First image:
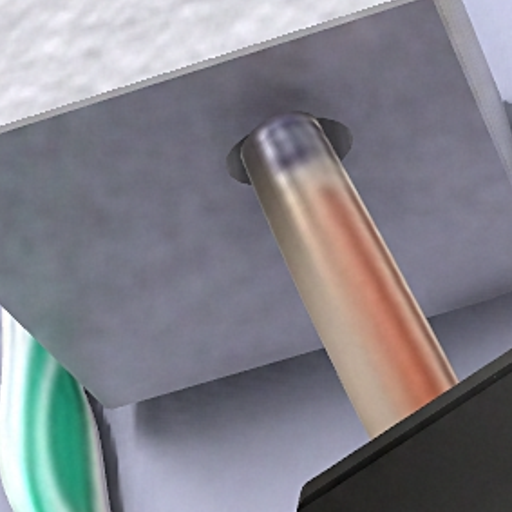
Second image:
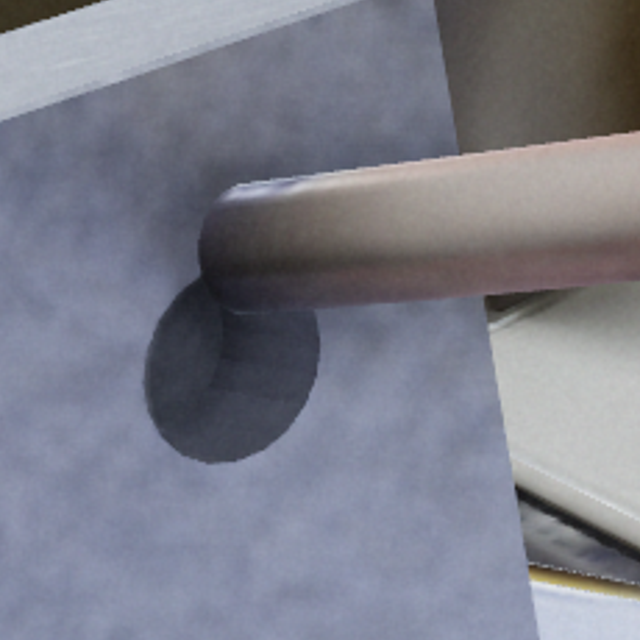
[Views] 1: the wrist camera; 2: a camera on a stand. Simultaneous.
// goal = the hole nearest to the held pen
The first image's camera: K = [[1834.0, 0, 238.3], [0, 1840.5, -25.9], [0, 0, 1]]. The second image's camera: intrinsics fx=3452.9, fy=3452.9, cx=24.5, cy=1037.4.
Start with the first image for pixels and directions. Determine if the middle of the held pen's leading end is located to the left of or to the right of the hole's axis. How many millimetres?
0.8 mm left

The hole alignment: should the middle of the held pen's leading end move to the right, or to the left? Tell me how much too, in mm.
0.8 mm right

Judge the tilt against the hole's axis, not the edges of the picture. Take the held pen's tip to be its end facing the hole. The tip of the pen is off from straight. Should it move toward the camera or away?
toward

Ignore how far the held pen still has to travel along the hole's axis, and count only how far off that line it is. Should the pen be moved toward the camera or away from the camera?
away from the camera

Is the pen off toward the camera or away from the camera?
toward the camera
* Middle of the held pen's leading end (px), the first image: [279, 140]
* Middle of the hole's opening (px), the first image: [289, 152]
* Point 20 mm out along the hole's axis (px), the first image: [321, 310]
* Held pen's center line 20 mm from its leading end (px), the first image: [350, 279]
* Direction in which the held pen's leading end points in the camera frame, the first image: [-0.34, -0.64, 0.69]
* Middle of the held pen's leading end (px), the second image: [245, 249]
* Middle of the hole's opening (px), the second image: [233, 363]
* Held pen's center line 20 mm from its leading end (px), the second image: [469, 224]
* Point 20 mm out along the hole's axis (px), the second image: [404, 394]
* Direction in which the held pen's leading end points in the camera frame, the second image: [-0.67, -0.09, 0.74]
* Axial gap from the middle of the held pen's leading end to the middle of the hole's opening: 3.1 mm
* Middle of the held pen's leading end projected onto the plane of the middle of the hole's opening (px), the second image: [219, 246]
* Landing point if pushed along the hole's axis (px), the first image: [274, 116]

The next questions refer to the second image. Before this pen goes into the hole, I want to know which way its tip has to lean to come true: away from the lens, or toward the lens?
Away from the lens

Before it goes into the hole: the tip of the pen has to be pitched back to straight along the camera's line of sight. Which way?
Away from the lens
